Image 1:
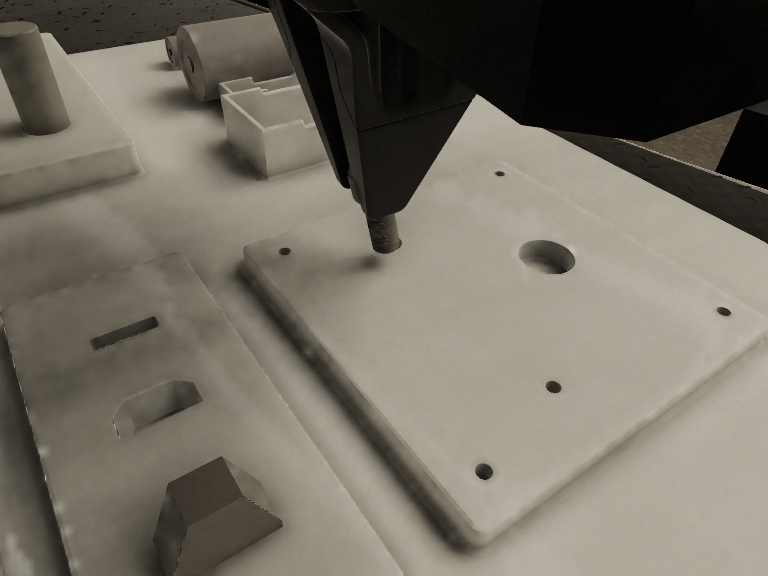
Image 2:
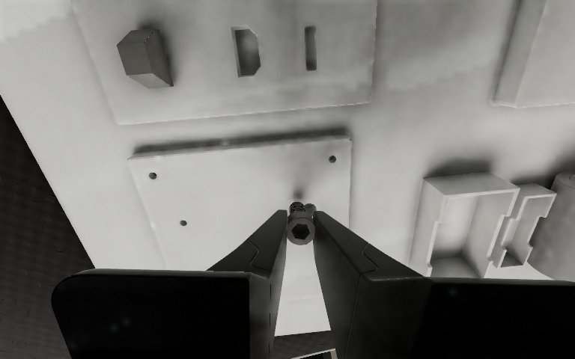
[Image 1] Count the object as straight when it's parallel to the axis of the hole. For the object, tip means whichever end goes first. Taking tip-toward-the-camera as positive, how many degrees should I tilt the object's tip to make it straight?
8 degrees
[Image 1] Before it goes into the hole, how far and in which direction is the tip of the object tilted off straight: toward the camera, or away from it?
8° away from the camera
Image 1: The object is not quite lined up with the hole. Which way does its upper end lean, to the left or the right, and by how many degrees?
To the left, 10°
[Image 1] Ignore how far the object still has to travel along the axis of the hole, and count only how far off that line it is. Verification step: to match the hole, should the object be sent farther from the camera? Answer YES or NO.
YES
